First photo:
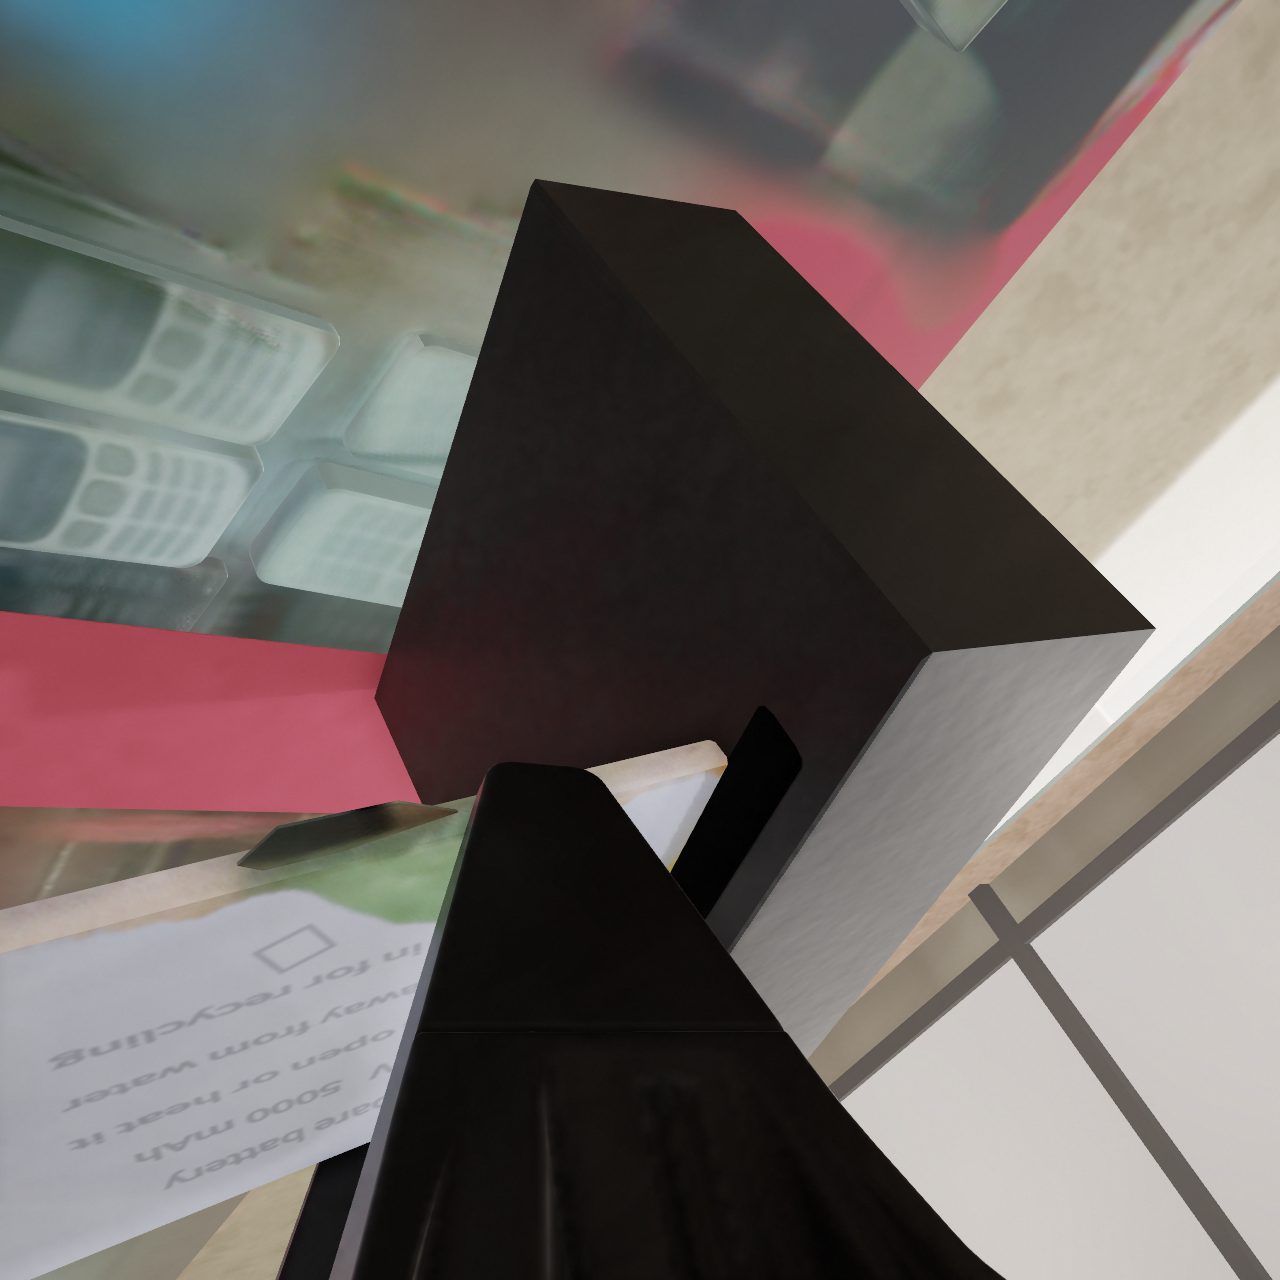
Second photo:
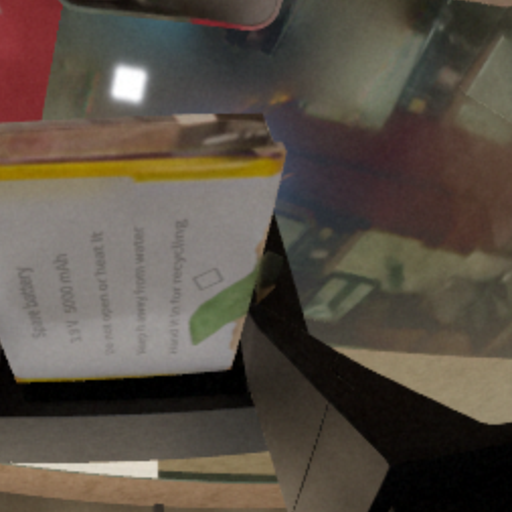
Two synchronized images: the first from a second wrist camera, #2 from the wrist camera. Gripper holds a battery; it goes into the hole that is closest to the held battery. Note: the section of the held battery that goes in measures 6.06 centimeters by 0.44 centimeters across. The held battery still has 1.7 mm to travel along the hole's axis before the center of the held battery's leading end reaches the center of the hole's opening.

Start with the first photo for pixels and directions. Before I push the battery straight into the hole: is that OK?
No. Tilt the battery's back end 4° up in the image, pivoting on its leading end. Shift the battery 5.3 mm towards the camera. Then slide it straight in.
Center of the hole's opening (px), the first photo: (671, 915)
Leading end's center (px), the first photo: (635, 917)
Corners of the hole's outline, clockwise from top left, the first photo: (762, 699), (806, 760), (599, 1086), (572, 1029)
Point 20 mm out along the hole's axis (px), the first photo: (524, 950)
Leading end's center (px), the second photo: (123, 373)
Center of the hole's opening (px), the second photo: (139, 385)
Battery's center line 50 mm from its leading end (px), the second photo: (116, 268)
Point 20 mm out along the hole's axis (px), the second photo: (139, 346)
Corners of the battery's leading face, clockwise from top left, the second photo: (20, 370), (225, 359), (227, 372), (19, 384)
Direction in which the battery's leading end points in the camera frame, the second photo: [0.01, 0.68, 0.74]
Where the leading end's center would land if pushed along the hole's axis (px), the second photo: (123, 376)
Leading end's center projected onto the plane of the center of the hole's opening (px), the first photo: (647, 914)
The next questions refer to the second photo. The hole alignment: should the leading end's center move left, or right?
Right
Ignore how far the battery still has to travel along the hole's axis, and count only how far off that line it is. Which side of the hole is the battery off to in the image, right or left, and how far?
Left, 4.3 mm
